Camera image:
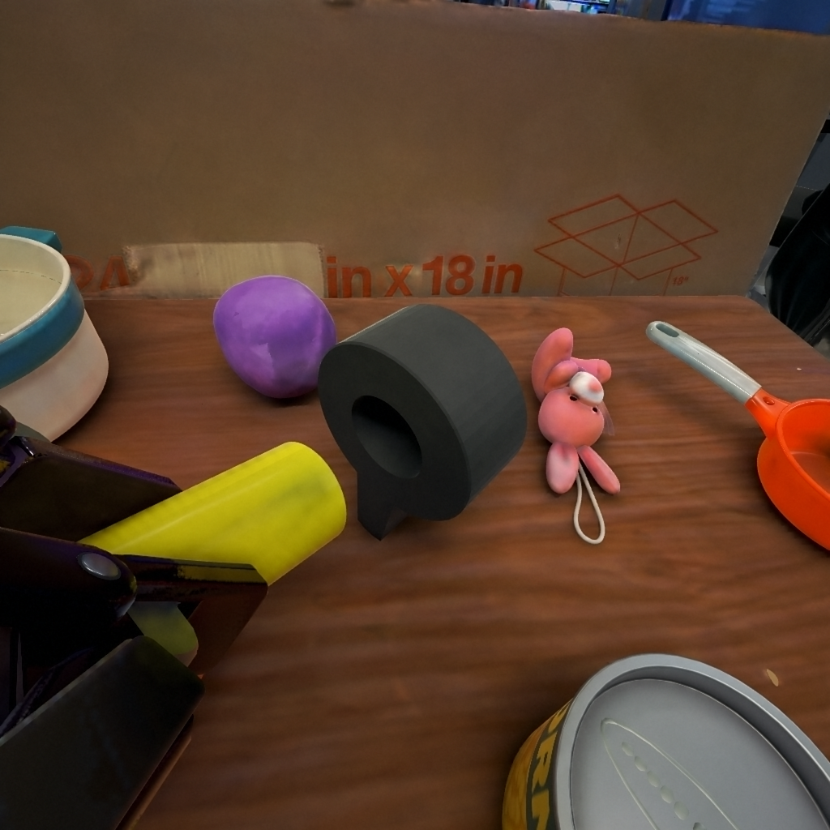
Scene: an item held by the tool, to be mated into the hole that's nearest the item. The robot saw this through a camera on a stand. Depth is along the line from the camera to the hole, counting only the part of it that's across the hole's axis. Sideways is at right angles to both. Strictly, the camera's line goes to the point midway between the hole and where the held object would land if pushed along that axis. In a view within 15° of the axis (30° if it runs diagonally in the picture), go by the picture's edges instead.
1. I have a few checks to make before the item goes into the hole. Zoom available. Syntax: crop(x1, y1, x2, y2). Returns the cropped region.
crop(100, 250, 460, 610)
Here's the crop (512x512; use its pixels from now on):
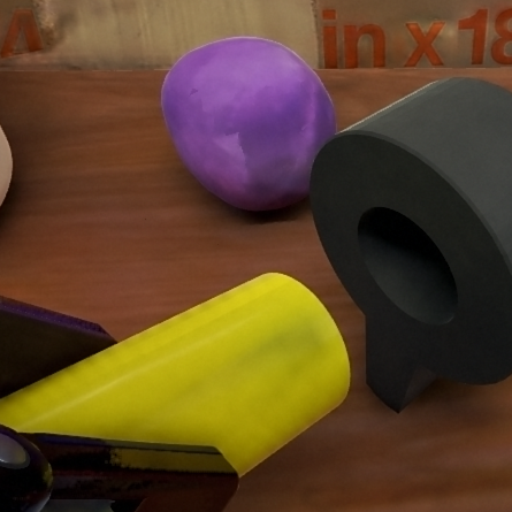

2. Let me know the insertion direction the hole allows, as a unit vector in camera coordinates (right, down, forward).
[0.65, -0.50, 0.57]

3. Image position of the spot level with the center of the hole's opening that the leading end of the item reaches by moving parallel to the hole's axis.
(404, 261)

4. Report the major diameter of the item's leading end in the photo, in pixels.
151

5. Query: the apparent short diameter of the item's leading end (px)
79

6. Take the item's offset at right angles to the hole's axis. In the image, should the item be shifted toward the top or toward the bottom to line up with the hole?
Toward the bottom

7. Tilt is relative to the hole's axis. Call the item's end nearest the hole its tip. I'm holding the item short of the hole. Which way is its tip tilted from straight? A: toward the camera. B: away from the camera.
B

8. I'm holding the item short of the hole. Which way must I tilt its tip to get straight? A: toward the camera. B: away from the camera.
A

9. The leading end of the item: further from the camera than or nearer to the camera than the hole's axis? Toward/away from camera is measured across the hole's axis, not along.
nearer

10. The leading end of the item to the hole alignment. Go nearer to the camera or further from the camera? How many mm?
1 mm further

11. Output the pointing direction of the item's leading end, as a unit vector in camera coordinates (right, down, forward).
[0.61, -0.34, 0.72]

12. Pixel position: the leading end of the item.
(297, 341)

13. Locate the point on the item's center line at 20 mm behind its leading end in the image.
(209, 393)

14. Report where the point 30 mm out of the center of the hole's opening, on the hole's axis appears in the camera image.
(301, 346)

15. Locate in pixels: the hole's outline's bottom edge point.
(447, 323)

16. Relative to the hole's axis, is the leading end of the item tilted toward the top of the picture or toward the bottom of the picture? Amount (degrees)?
6° down
